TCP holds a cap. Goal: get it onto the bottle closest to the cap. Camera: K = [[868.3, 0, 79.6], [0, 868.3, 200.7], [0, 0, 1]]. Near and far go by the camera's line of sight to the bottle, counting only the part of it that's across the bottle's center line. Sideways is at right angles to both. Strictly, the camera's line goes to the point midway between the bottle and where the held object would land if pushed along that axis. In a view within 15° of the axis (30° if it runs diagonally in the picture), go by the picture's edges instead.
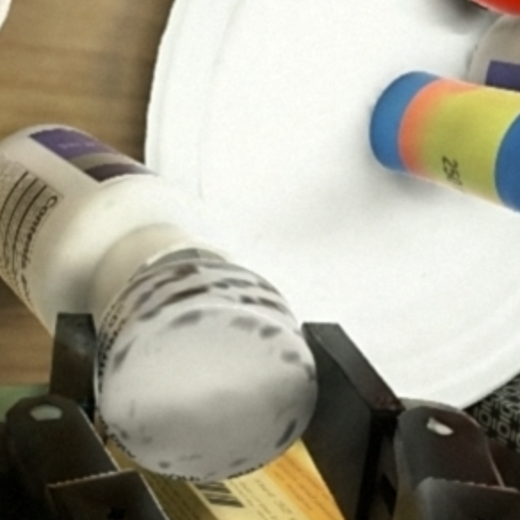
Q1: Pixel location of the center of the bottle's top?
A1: [182, 314]

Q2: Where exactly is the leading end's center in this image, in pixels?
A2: [195, 343]

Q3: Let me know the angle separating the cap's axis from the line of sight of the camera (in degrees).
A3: 34°

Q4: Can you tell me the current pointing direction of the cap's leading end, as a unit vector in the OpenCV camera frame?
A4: [0.00, -0.40, 0.92]

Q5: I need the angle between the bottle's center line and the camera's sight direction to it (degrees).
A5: 38°

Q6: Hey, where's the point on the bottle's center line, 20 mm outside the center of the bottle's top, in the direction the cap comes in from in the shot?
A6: [235, 356]

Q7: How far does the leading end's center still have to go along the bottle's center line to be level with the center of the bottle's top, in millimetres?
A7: 11.3 mm

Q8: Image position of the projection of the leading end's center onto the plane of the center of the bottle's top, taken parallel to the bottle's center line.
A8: [167, 320]

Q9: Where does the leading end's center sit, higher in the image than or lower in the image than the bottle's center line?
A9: Lower

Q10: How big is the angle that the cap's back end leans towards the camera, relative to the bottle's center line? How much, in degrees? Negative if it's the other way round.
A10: 13

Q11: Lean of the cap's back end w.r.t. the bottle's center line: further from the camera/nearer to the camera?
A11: Nearer

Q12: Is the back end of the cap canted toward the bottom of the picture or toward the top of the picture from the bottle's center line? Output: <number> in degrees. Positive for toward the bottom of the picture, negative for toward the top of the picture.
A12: 20

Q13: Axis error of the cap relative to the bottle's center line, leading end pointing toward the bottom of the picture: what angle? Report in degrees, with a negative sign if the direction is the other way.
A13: -20

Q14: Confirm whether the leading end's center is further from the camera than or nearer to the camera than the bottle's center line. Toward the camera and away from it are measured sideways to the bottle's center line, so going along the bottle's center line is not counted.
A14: Nearer

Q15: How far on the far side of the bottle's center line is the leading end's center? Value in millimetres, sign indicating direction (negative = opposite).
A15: -2.1

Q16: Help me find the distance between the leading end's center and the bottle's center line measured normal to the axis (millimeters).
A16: 3.6 mm
